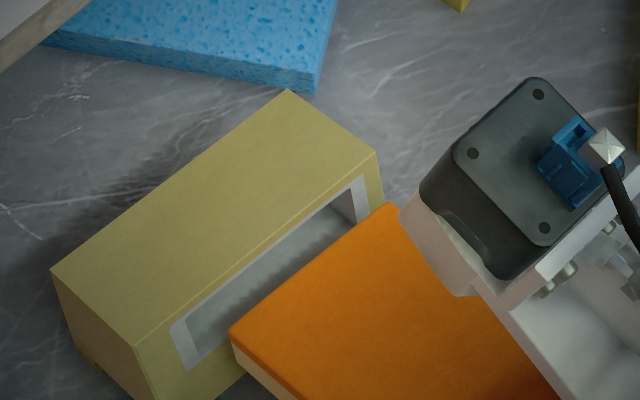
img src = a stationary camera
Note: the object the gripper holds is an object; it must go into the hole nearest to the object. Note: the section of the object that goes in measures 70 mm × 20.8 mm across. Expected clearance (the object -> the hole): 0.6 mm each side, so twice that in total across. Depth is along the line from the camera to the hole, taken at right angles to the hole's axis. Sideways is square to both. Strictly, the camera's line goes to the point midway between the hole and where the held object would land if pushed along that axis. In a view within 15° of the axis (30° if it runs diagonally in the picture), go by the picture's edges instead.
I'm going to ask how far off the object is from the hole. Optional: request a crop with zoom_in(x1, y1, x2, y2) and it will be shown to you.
zoom_in(150, 10, 540, 400)
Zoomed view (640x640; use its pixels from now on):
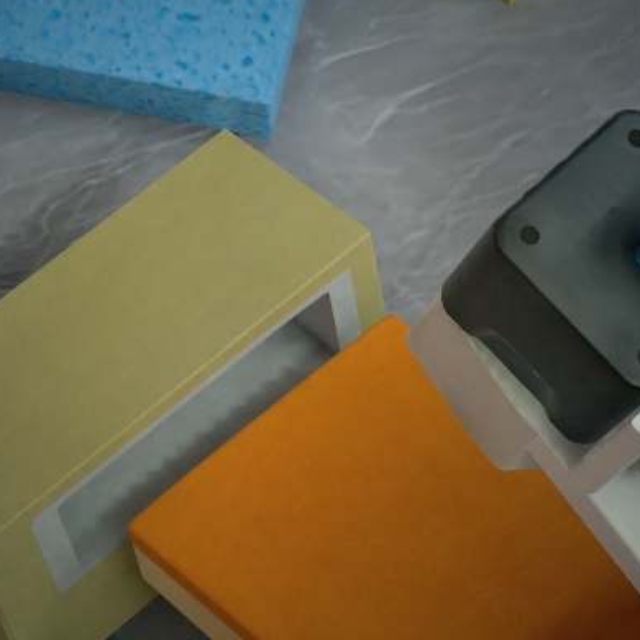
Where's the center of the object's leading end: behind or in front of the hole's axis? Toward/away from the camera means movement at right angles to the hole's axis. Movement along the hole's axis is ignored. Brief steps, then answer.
Leading end at (265, 441), hole at (205, 428)
Gap along the axis ≈ 9.9 mm
Pushed straight in, it lands at (232, 414)
Its miss has a component of 12.3 px away from the viewer
Scale that way ≈ 2.75 px/mm
Offset = 12.3 / 2.75 = 4.5 mm
Answer: behind
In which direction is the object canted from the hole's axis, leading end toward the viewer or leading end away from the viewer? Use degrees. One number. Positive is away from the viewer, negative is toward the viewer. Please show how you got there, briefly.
If it were straight, the object would be seen about 58° from end-on
It's seen about 59° from end-on
Its tail end leans 59 - 58 = 1° away from the viewer, so its leading end points toward the viewer
Answer: -1
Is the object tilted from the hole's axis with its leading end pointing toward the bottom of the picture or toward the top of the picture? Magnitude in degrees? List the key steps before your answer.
Leading end at (265, 441)
50 mm back along its center line: (441, 590)
If it were straight, that would be at (443, 584)
The difference has a component of 5.7 px toward the bottom of the picture
At about 5.38 px/mm, that's 5.7 / 5.38 = 1.1 mm
Its tail end leans asin(1.1 / 50) = 1° that way, so its leading end points toward the top of the picture
Answer: up, 1°
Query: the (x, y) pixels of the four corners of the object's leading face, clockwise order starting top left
(121, 519), (388, 307), (397, 369), (139, 577)
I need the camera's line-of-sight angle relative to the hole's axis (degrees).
57°
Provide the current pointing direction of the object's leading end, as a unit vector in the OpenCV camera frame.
[-0.66, -0.53, 0.54]
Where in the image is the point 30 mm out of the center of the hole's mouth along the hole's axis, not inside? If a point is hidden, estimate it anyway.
(307, 511)
